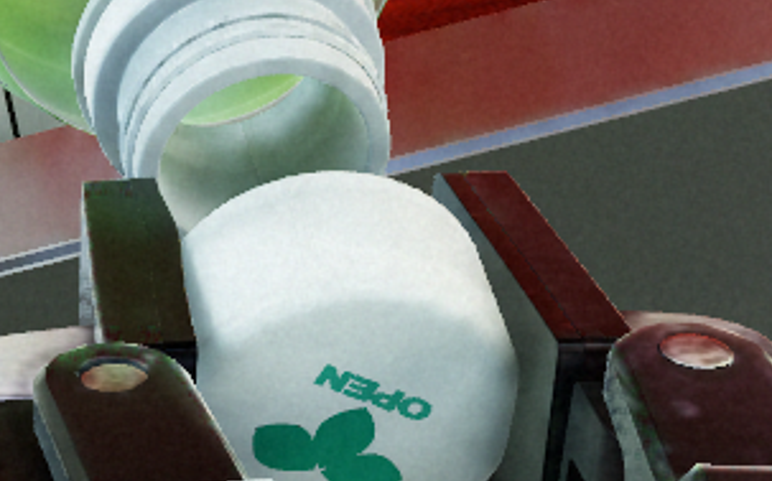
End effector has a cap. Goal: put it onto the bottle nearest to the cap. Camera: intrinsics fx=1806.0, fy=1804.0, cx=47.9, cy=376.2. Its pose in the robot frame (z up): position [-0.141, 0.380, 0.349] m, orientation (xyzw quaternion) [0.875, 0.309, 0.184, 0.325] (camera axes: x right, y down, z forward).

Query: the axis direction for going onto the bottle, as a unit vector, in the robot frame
[0.00, 0.00, -1.00]

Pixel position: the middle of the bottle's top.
(264, 166)

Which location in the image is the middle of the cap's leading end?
(314, 305)

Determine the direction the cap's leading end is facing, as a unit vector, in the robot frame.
[0.10, 0.00, -0.99]

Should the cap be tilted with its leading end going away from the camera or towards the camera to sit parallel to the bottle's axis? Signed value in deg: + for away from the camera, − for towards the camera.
-5

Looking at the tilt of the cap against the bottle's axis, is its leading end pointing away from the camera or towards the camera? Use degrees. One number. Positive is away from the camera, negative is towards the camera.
5

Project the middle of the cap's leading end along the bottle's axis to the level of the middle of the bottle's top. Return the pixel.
(265, 165)

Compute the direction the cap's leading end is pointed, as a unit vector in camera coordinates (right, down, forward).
[-0.05, -0.63, 0.77]

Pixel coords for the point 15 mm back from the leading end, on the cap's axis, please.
(342, 413)

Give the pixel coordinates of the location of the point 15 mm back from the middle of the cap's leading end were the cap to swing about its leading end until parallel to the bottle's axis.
(354, 421)

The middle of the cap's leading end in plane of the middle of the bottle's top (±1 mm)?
no

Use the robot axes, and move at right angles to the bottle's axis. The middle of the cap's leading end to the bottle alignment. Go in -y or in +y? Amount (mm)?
-y, 0.1 mm
